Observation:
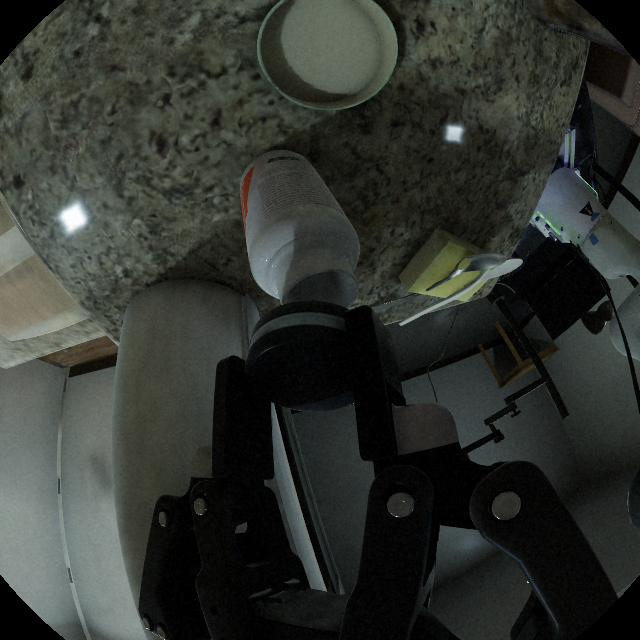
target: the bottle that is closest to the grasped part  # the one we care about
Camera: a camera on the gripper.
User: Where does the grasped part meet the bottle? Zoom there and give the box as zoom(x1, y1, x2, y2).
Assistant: zoom(180, 210, 400, 430)
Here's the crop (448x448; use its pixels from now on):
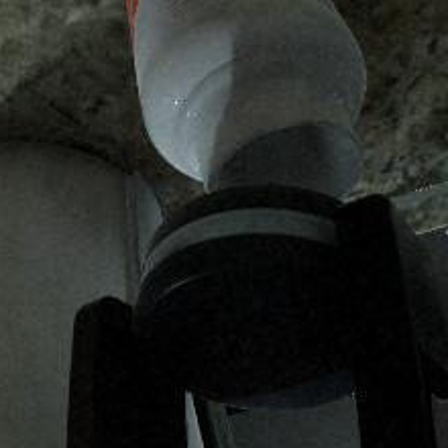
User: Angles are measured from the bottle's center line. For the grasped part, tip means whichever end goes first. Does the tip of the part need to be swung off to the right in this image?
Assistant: No.
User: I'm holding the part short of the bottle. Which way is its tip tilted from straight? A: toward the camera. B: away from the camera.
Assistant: B
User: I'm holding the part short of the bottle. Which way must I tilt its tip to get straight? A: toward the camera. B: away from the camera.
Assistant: A
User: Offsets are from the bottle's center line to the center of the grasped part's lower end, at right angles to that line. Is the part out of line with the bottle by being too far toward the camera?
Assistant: Yes
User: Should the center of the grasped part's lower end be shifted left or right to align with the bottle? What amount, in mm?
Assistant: 8 mm right
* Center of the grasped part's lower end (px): (269, 278)
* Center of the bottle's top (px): (287, 180)
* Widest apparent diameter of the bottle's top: 165 px
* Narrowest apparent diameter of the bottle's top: 102 px
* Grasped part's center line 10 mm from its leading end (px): (267, 328)
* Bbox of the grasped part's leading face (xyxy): [147, 181, 393, 348]
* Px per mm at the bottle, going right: 5.2
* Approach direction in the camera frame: [-0.27, -0.78, 0.56]
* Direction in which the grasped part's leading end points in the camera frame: [0.02, -0.68, 0.73]
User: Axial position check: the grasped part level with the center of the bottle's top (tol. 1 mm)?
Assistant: No
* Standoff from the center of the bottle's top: 23 mm
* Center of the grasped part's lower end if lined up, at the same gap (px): (323, 278)
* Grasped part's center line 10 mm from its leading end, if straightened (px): (286, 332)
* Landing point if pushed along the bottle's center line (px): (238, 176)
